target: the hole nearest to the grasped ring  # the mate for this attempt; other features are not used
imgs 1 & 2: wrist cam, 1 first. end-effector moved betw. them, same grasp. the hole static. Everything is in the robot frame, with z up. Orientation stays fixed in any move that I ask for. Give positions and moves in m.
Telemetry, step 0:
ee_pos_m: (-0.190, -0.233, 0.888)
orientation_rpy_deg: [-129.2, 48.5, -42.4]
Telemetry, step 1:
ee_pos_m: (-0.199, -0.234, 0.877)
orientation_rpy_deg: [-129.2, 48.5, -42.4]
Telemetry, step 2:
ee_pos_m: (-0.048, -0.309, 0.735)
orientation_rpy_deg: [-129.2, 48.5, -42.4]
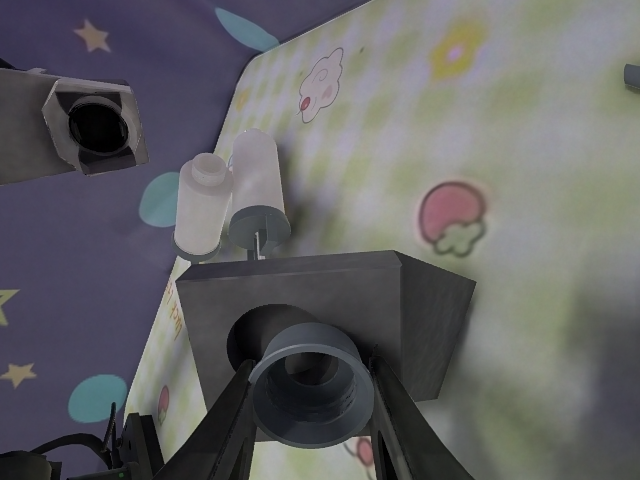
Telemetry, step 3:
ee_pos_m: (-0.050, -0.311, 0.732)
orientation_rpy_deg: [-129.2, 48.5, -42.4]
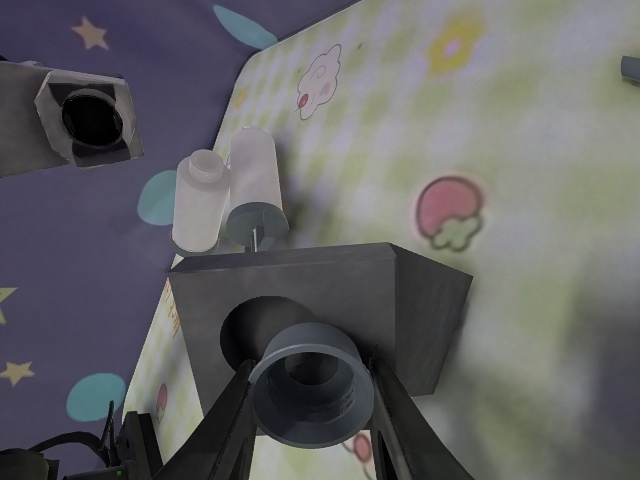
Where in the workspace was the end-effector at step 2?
(-0.048, -0.309, 0.735)
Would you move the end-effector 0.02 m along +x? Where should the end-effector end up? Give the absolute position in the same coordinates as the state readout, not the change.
(-0.030, -0.311, 0.732)
